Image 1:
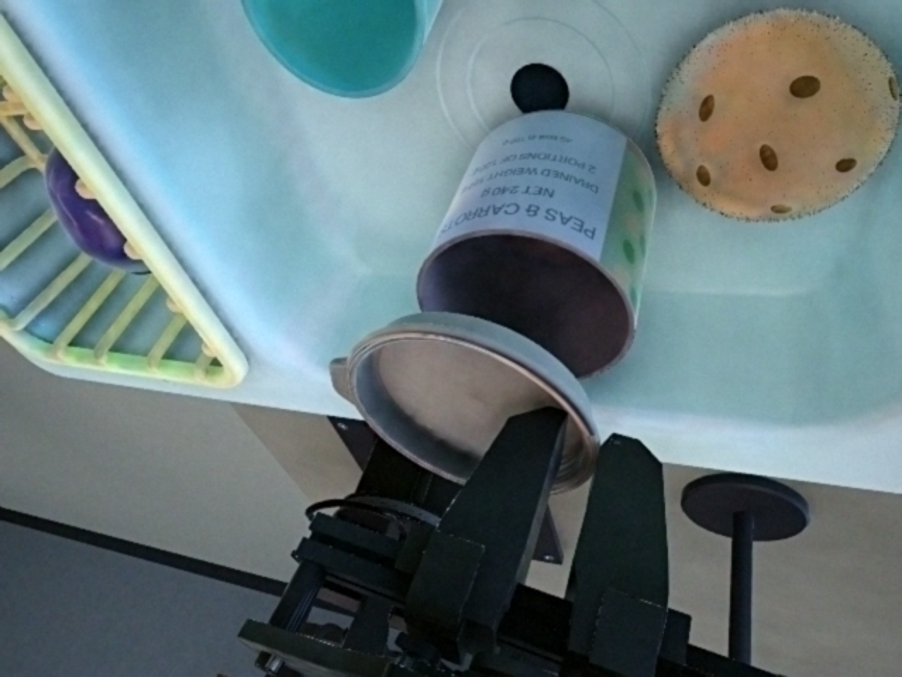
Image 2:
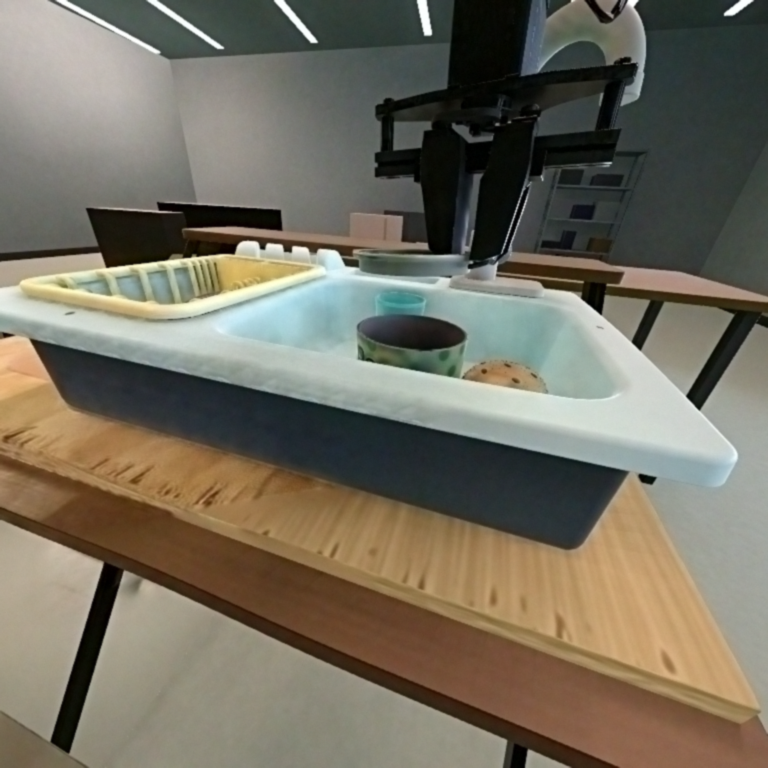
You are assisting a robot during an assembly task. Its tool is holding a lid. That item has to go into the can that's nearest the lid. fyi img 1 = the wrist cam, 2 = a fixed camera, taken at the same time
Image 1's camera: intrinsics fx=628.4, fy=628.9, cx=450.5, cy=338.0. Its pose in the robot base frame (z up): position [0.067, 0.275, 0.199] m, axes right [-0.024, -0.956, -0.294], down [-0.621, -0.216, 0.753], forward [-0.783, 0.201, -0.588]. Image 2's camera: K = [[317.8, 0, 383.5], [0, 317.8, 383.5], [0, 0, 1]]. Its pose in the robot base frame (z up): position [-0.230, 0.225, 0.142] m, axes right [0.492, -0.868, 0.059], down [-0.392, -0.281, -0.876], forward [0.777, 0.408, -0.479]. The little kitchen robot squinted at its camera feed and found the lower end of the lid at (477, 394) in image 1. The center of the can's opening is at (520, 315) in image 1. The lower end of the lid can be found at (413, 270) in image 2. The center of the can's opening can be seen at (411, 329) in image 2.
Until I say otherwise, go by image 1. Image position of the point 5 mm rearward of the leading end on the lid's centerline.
(470, 410)

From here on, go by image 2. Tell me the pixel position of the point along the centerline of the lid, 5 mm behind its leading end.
(414, 260)

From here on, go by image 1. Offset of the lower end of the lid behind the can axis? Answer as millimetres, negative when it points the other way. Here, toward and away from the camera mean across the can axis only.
-3

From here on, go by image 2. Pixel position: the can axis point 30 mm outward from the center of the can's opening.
(417, 274)

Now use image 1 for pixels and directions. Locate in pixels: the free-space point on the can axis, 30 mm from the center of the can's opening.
(494, 401)

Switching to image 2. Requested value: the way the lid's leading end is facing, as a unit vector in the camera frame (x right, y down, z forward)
[-0.01, 0.90, 0.43]

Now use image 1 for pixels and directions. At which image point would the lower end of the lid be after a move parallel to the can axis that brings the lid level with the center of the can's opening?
(507, 304)

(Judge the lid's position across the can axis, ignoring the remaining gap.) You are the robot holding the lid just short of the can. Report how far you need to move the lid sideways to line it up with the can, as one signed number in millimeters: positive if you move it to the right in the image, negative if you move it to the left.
+5 mm

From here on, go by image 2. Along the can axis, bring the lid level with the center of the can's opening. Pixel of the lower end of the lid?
(408, 326)

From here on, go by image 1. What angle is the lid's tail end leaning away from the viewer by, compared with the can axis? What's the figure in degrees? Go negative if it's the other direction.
-1

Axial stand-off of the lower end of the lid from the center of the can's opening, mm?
31 mm
